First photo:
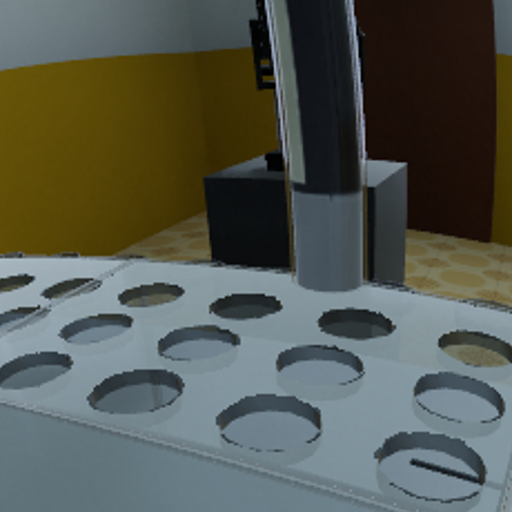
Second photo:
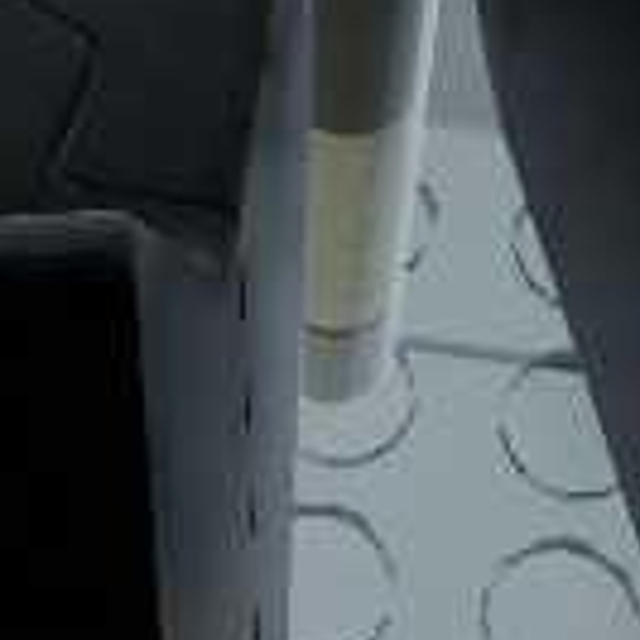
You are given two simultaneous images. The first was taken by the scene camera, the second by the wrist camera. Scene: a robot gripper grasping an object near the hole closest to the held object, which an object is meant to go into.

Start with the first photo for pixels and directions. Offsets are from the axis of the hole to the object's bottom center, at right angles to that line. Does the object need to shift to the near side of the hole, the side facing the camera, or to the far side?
near
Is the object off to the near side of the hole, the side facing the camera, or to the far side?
far
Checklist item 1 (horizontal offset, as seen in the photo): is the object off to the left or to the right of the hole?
Right
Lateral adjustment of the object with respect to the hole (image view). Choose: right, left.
Left
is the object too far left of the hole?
no
